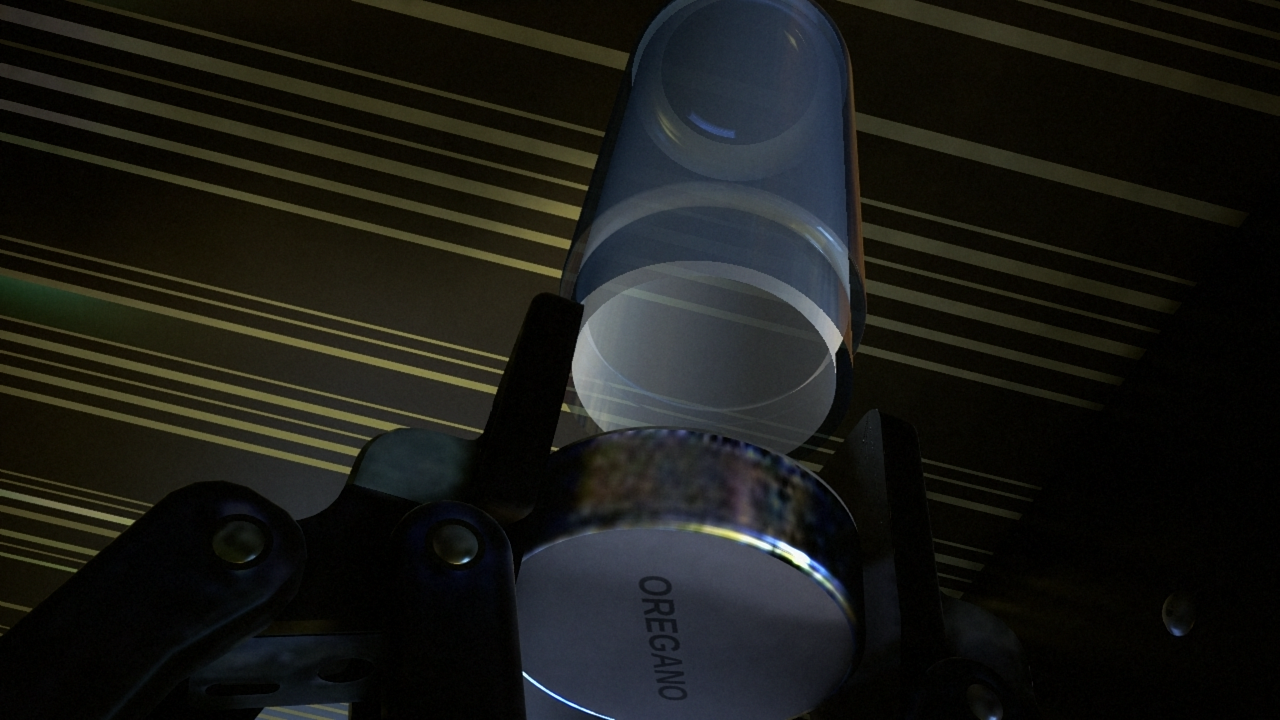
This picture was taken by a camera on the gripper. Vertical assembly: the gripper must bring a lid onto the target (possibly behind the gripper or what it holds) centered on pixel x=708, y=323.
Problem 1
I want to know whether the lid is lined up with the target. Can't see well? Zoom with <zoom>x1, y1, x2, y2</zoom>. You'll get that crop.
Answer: <zoom>350, 10, 1010, 670</zoom>
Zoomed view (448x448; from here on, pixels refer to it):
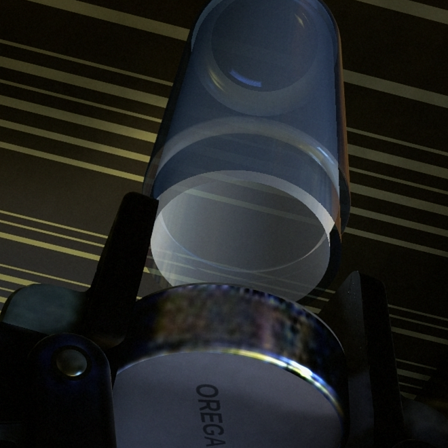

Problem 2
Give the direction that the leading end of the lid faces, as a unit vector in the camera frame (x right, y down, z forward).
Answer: [0.12, -0.67, 0.73]

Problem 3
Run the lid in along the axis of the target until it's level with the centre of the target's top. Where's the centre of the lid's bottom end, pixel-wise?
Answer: (238, 253)

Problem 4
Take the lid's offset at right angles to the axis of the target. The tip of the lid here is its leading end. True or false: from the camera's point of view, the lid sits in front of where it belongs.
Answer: False

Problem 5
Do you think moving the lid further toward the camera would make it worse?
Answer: No

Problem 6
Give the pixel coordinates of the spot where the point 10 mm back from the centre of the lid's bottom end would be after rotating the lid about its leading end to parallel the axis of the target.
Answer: (218, 410)

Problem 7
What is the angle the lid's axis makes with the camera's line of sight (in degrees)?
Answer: 53

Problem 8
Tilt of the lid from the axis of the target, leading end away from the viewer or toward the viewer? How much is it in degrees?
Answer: 1 degree toward

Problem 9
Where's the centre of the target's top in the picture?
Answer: (243, 213)

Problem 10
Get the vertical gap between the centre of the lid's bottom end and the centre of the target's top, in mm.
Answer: 30

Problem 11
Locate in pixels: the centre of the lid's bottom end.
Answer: (224, 364)

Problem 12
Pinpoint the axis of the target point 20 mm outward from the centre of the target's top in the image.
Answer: (235, 281)

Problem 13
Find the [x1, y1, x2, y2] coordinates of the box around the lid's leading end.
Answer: [106, 280, 346, 431]

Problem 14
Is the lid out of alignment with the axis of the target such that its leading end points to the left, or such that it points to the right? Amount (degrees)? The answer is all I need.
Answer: 0 degrees

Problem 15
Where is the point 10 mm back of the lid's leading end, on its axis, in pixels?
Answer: (219, 410)
